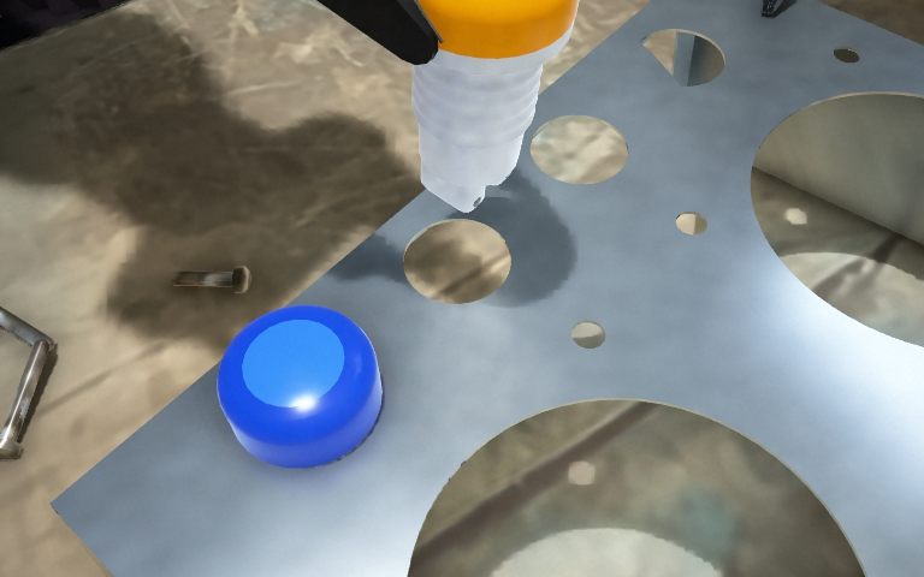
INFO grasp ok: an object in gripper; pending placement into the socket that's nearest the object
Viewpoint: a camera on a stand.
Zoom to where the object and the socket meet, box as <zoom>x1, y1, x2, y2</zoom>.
<zoom>290, 0, 740, 450</zoom>
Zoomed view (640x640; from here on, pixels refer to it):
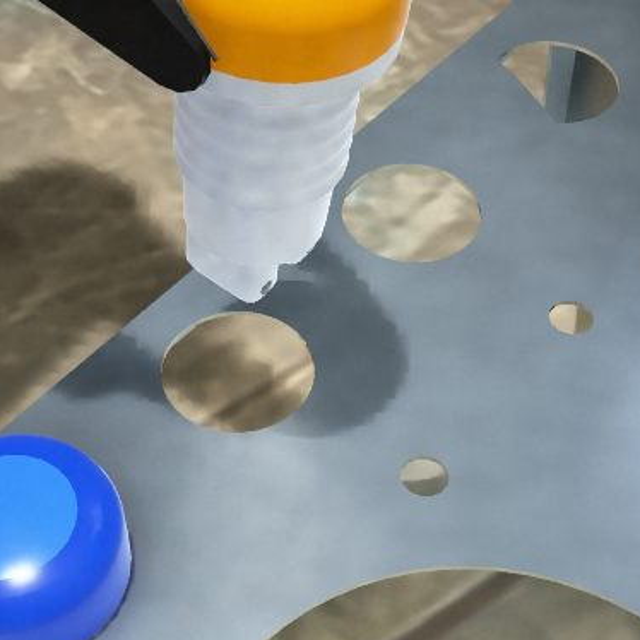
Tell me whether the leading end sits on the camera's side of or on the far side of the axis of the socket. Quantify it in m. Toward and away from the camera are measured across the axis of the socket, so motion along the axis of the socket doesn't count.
Far side, 0.0038 m
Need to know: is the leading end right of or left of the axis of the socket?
Right
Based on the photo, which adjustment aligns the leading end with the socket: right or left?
Left
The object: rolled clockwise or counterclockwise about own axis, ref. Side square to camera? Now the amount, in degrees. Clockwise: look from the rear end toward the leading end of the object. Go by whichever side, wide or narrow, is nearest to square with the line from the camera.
Clockwise, 34°
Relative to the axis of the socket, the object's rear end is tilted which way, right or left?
Right
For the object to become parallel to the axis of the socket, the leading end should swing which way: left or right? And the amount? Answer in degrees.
Right, 4°
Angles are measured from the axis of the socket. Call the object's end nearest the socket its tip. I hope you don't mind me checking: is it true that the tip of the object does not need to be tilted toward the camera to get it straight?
No
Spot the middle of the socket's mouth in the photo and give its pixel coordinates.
[237, 369]
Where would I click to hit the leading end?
[250, 259]
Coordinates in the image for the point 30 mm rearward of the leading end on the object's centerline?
[267, 76]
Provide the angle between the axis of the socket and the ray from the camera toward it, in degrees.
38°
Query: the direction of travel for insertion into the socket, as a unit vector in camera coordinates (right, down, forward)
[0.02, 0.59, 0.81]
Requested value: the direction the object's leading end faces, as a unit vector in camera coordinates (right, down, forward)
[-0.06, 0.56, 0.83]
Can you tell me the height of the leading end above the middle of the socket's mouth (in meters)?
0.0183 m
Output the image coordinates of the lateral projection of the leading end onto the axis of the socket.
[234, 281]
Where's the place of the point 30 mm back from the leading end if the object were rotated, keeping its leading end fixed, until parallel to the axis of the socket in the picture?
[246, 69]
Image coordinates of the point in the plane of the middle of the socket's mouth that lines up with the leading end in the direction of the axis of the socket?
[252, 348]
